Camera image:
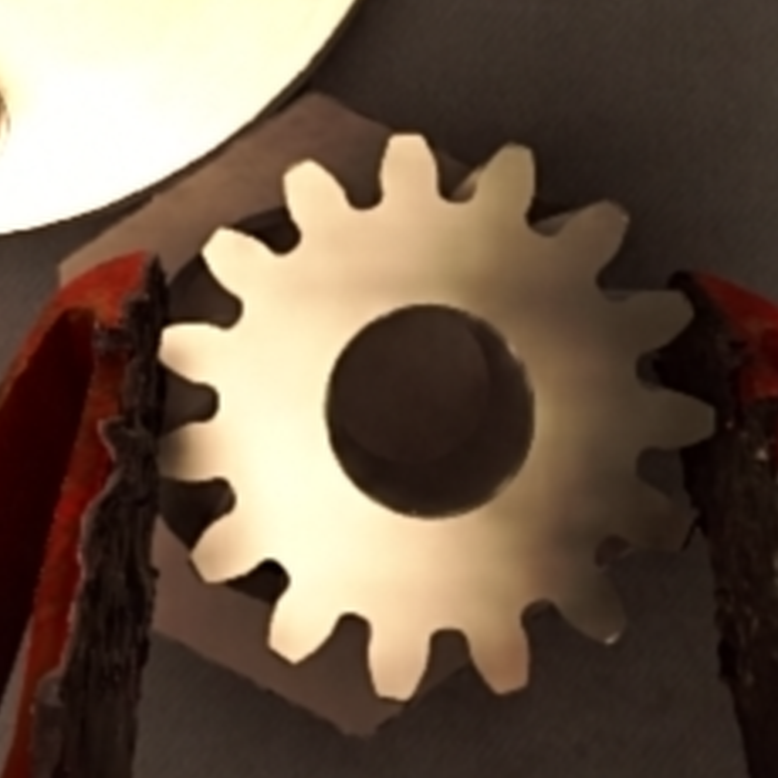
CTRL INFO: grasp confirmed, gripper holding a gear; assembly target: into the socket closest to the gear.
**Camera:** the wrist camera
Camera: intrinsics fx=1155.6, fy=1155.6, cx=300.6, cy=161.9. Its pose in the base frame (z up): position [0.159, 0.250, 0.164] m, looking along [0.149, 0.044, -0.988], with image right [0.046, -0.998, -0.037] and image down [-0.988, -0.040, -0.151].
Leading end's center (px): (409, 382)
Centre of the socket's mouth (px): (336, 401)
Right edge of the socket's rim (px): (546, 402)
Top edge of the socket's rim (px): (335, 195)
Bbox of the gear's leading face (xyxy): [192, 163, 629, 606]
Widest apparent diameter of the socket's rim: 421 px
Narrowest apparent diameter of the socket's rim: 411 px
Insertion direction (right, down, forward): [0.04, 0.15, 0.99]
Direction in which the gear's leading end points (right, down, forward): [0.04, 0.10, 0.99]
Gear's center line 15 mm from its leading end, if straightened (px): (419, 388)
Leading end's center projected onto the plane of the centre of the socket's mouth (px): (402, 377)

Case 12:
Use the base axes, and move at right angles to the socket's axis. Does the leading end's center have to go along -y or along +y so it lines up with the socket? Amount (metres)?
0.0070 m +y

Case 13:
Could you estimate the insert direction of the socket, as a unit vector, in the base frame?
[0.00, 0.00, -1.00]

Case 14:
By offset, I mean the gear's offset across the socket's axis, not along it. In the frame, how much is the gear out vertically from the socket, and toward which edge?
2.6 mm, toward the top edge

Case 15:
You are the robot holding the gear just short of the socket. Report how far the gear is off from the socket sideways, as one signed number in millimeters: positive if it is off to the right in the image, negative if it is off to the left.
+7.1 mm

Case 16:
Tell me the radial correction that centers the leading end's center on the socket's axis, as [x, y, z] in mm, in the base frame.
[-2.9, 7.0, 0.0]

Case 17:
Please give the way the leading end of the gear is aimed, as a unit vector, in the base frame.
[0.05, 0.00, -1.00]

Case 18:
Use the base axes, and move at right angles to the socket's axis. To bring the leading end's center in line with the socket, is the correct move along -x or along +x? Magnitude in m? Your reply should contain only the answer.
0.0029 m -x
